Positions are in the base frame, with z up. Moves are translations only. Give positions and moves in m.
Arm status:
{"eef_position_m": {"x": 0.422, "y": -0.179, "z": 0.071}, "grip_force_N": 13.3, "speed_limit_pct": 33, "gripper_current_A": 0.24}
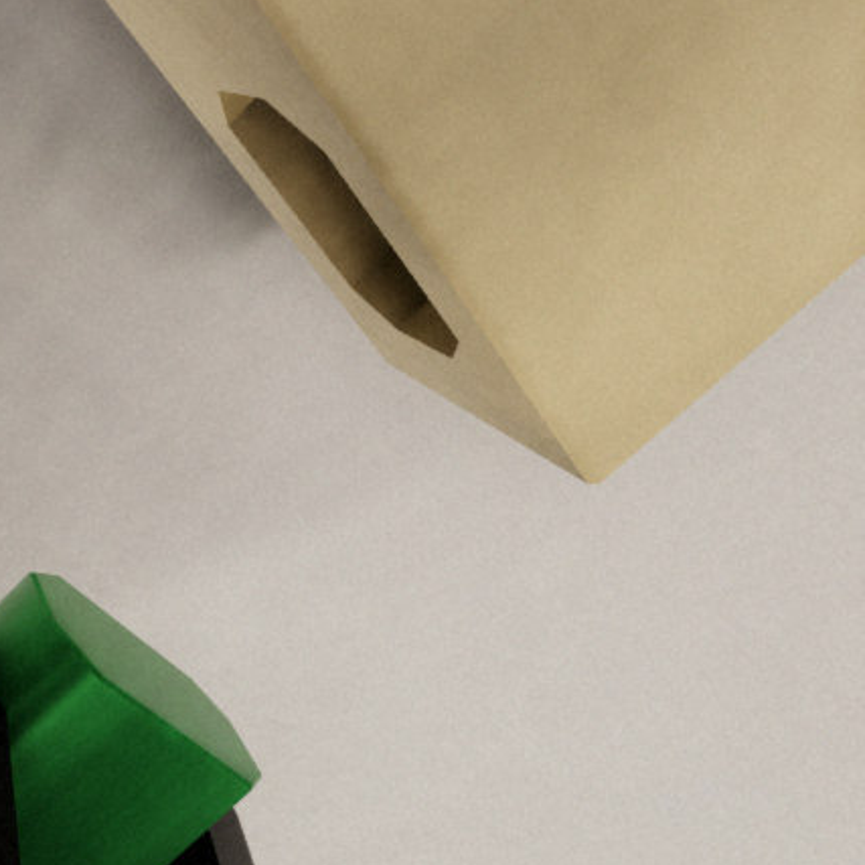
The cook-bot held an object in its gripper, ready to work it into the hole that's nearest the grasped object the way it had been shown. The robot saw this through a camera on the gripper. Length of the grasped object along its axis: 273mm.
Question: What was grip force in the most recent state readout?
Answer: 13.3 N
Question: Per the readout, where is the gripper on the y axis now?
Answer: -0.179
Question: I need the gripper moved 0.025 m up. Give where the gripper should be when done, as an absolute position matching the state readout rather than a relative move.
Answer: {"x": 0.422, "y": -0.179, "z": 0.096}
